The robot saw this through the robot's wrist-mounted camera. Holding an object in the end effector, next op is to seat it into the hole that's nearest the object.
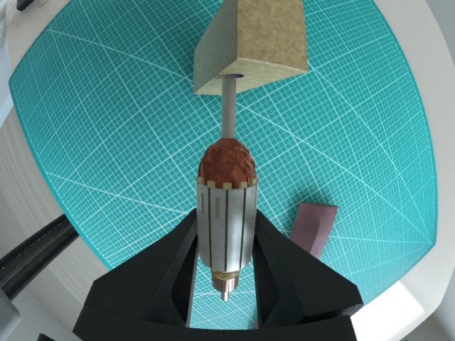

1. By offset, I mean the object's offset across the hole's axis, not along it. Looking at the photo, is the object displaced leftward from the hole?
Yes
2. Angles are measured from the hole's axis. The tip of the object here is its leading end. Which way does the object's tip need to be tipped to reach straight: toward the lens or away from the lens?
Away from the lens, by 3°.
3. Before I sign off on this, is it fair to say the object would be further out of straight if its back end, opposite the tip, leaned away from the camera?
Yes
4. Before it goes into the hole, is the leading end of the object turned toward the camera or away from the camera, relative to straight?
toward
